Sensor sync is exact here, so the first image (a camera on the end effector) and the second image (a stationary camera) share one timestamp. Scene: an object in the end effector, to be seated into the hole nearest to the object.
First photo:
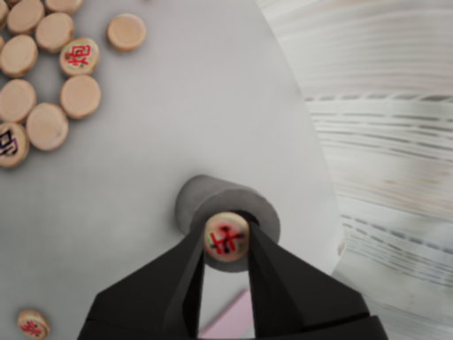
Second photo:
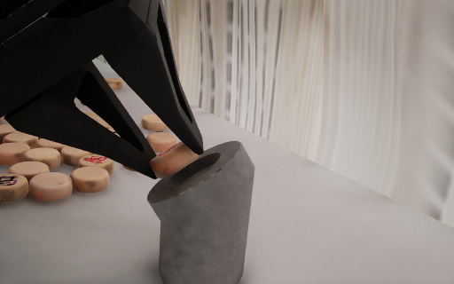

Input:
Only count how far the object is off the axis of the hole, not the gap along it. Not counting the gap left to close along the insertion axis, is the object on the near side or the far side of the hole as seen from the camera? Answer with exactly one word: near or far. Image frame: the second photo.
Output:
far
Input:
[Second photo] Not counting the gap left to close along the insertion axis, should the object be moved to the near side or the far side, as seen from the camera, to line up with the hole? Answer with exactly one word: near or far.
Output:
near
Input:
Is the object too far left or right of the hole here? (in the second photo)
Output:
left
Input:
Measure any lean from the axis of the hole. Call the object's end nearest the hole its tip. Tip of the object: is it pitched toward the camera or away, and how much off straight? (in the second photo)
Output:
Toward, 6°
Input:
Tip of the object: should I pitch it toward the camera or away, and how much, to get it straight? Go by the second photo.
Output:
Away, 6°
